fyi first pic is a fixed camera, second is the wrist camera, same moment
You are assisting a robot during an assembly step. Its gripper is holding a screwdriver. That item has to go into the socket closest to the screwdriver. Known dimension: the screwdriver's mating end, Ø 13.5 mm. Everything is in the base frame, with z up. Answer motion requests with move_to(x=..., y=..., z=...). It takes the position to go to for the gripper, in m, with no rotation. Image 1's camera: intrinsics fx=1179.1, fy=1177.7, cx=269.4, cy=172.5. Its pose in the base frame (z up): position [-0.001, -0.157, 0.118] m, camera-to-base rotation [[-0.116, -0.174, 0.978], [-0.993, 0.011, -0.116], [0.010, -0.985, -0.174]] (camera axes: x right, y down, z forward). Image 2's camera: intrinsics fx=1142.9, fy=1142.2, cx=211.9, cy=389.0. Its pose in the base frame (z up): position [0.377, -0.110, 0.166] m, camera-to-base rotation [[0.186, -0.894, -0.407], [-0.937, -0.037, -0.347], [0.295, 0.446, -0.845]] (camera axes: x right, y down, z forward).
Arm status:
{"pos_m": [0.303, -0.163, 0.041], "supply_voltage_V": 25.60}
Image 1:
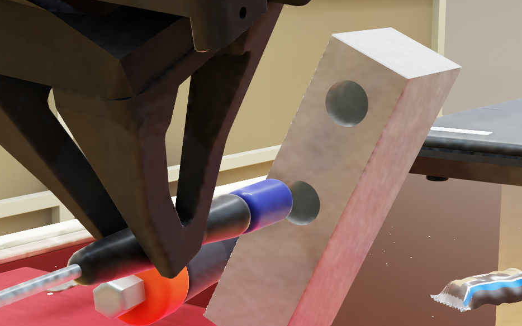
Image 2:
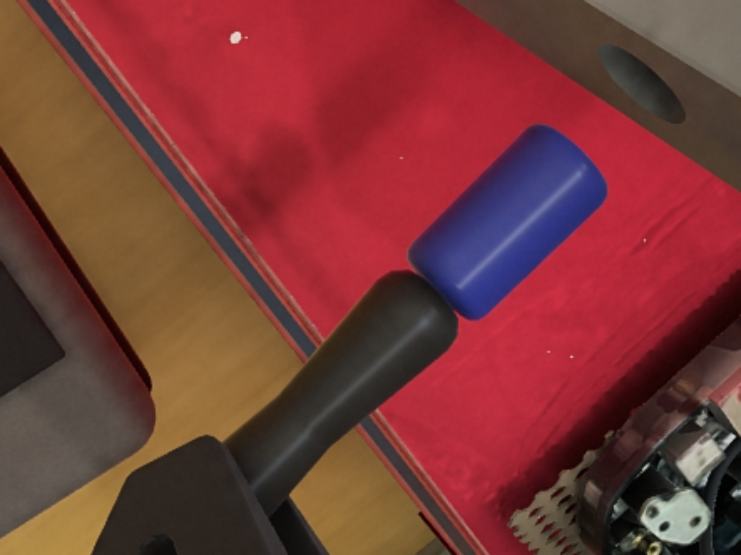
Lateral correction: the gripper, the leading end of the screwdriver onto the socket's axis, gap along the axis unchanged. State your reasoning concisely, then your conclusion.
Now at [0.303, -0.163, 0.041]
Move by [-0.001, -0.002, -0.003]
x: 0.303 - 0.001 = 0.302
y: -0.163 - 0.002 = -0.165
z: 0.041 - 0.003 = 0.038
=> move_to(x=0.302, y=-0.165, z=0.038)
